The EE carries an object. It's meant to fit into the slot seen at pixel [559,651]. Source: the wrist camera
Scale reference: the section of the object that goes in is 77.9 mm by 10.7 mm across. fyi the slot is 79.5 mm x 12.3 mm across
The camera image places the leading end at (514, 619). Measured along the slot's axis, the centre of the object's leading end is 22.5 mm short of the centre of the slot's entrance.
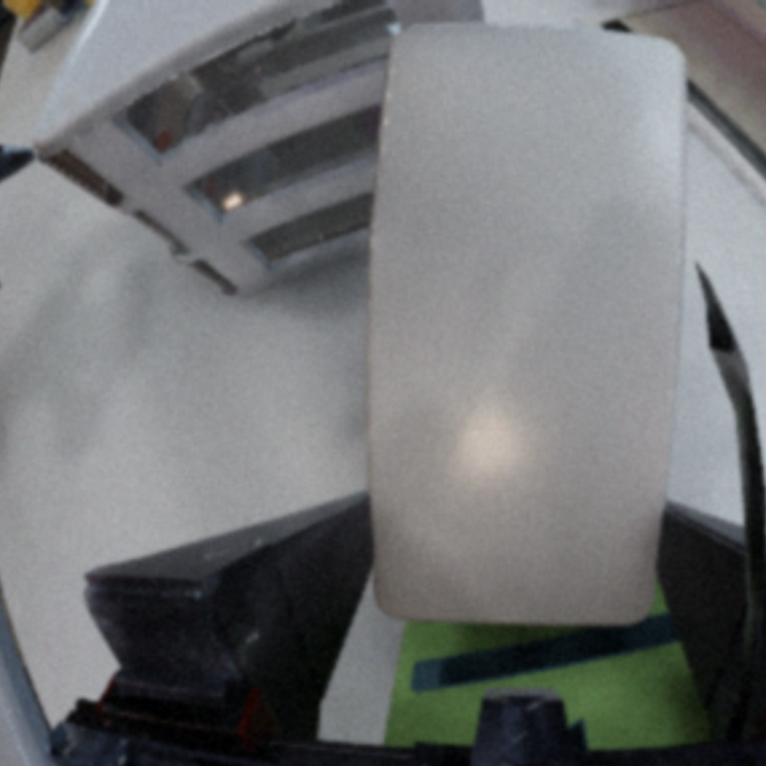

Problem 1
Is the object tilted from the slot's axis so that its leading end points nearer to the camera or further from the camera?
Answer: Nearer
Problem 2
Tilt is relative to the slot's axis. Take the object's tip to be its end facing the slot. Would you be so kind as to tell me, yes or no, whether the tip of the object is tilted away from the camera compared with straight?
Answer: No
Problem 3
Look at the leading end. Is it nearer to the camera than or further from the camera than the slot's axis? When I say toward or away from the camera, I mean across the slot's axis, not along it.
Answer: Nearer
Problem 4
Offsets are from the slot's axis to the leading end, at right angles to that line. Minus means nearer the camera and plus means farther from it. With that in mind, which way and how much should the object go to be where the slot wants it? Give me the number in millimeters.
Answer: +6.7 mm
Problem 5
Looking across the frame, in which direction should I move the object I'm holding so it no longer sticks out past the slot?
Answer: To the right.
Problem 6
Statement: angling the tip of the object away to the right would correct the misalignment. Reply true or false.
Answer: true
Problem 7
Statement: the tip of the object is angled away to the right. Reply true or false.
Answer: false
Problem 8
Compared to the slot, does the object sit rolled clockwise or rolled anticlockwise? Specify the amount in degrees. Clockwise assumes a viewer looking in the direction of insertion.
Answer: Clockwise, 1 degree
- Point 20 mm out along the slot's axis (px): (547, 603)
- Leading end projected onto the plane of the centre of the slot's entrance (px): (530, 674)
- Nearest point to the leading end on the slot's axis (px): (546, 596)
